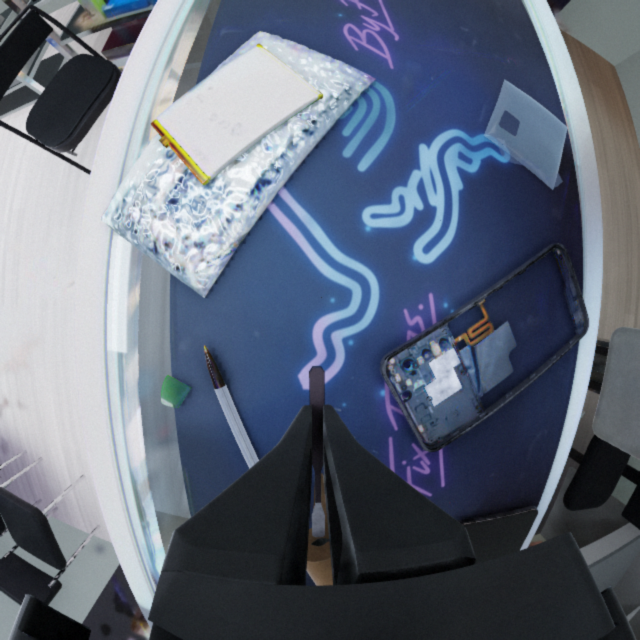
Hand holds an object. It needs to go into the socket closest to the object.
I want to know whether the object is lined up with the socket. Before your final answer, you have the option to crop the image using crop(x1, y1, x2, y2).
crop(250, 480, 350, 580)
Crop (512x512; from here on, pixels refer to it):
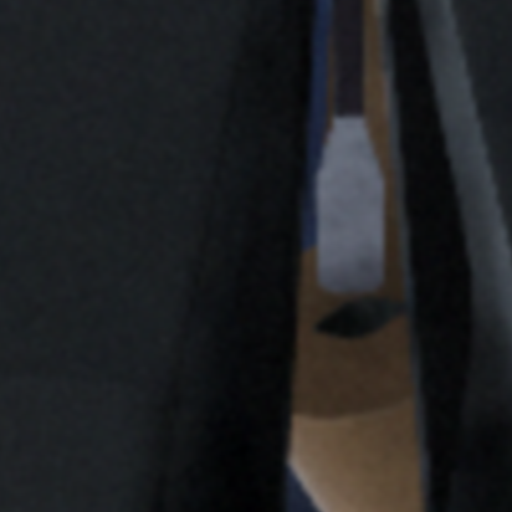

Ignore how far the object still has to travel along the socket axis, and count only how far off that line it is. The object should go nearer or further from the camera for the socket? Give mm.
Nearer, 2.1 mm.

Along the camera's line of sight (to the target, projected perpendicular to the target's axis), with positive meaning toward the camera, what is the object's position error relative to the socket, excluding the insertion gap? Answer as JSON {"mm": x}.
{"mm": -2.1}

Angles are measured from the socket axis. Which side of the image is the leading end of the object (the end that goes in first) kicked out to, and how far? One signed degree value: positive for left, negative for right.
16°

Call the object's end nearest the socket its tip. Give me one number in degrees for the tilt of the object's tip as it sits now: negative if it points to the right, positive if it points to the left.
+16°

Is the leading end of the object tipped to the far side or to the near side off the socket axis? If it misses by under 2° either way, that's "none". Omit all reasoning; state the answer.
Far side

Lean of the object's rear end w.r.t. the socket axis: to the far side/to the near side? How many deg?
Near side, 10°
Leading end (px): [351, 291]
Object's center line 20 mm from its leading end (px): [349, 152]
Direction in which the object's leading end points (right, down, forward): [0.00, 0.98, 0.17]
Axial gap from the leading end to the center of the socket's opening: 1.8 mm
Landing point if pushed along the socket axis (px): [357, 303]
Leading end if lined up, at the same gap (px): [354, 306]
